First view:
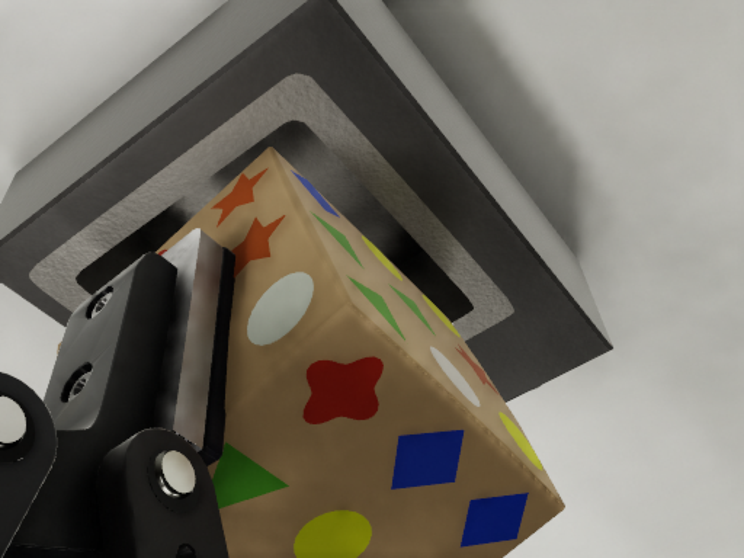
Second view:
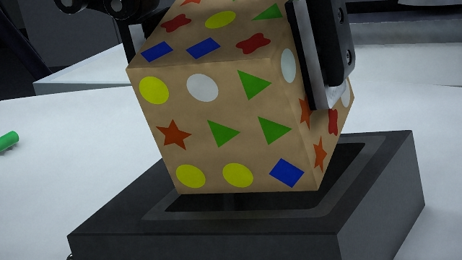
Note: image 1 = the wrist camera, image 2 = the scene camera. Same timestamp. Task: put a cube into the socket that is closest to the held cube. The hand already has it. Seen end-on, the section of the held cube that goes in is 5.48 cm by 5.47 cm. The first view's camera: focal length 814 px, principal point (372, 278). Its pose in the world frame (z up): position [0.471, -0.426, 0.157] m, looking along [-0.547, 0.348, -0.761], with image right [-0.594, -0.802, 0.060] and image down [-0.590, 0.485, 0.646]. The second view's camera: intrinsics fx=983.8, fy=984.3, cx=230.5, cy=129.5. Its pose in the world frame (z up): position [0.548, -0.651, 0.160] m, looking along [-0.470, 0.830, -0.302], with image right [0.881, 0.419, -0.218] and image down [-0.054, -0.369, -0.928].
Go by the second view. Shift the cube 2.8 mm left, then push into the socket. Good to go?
Not yet. Tilt the cube's rear end 7 deg right and 15 deg farther from the camera, pivoting on its leading end. Then make that move, and guide it straight in.
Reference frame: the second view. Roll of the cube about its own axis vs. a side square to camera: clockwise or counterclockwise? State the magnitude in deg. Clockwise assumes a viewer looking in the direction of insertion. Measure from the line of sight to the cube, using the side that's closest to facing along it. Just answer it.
30 deg clockwise
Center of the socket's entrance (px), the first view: (280, 294)
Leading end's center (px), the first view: (263, 329)
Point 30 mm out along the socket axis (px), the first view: (275, 407)
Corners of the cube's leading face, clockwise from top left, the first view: (54, 344), (269, 141), (446, 315), (259, 478)
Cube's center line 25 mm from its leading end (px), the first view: (288, 408)
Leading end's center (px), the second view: (269, 146)
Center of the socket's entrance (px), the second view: (268, 176)
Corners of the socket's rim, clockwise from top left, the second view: (162, 212), (231, 148), (368, 141), (313, 209)
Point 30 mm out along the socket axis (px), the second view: (250, 99)
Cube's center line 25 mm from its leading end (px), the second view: (248, 91)
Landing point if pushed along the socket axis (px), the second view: (275, 173)
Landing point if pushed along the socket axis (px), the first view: (266, 292)
